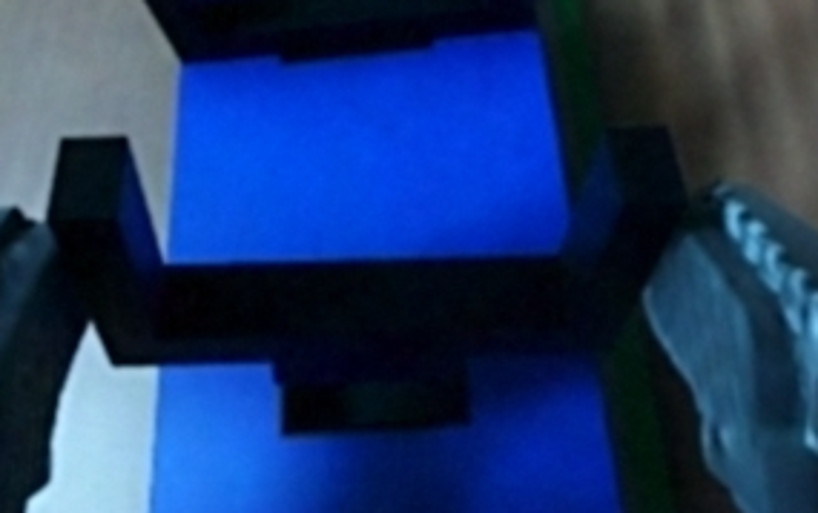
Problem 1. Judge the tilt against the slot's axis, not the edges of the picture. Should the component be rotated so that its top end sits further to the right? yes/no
no
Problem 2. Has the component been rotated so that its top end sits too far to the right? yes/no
yes
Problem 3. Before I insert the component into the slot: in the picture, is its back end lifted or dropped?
Lifted
